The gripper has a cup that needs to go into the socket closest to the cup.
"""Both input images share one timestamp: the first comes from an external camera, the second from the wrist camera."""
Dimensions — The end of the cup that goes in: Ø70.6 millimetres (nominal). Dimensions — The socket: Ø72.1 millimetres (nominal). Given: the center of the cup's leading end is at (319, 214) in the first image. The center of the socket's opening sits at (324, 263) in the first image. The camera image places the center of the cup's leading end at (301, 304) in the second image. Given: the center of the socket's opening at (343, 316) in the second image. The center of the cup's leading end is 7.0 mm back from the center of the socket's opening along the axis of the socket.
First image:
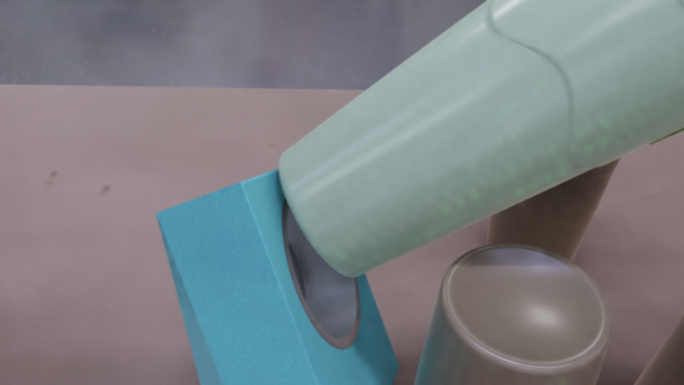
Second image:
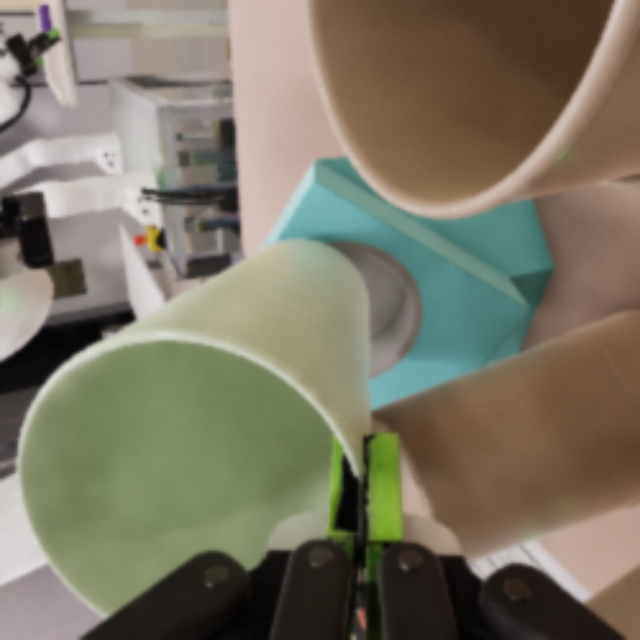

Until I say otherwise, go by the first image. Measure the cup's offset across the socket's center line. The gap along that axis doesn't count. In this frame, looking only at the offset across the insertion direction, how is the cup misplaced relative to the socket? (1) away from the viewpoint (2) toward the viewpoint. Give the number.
2
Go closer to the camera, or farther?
Farther.
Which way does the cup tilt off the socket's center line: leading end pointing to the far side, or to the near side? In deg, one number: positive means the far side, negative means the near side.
-1
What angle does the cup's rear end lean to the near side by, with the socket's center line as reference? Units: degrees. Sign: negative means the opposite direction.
-1
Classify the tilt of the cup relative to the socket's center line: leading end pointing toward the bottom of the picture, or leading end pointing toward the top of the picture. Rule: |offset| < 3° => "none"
Down
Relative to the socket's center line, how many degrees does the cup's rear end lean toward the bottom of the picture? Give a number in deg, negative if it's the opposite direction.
-11
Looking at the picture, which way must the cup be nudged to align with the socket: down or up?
Down
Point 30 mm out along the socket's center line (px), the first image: (382, 245)
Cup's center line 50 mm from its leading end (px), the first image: (412, 159)
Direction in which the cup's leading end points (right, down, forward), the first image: [-0.83, 0.49, 0.27]
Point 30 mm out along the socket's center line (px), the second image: (345, 345)
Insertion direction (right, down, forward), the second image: [0.00, -0.39, 0.92]
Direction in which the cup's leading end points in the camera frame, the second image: [0.14, -0.25, 0.96]
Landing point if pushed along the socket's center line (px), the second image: (302, 298)
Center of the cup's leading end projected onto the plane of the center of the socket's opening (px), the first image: (306, 218)
